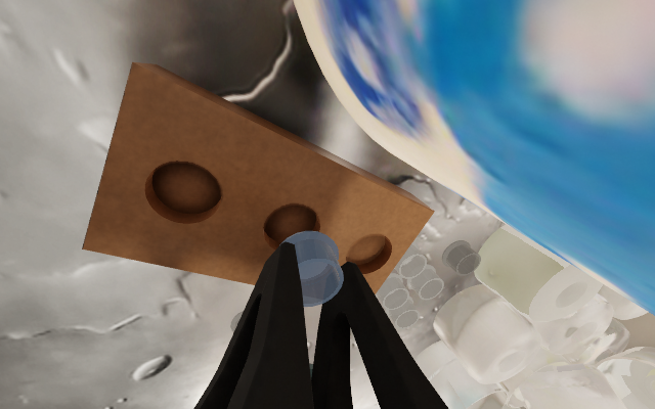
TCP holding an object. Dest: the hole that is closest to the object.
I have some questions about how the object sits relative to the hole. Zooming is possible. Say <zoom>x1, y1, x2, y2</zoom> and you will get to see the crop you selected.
<zoom>200, 150, 360, 310</zoom>
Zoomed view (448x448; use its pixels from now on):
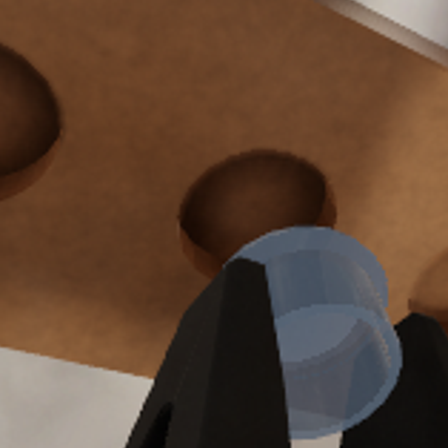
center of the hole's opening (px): (259, 222)
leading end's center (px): (297, 301)
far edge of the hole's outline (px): (278, 284)
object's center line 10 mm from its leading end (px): (312, 356)
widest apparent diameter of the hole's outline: 161 px
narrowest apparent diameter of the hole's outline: 135 px
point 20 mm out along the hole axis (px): (281, 301)
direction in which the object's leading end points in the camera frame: [-0.25, -0.44, 0.87]
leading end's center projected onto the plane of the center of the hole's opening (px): (266, 201)
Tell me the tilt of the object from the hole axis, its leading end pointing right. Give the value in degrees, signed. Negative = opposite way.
1
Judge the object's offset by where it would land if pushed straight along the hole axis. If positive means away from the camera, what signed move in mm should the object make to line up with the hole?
+3.2 mm
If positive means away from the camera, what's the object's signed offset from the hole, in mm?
-3.2 mm
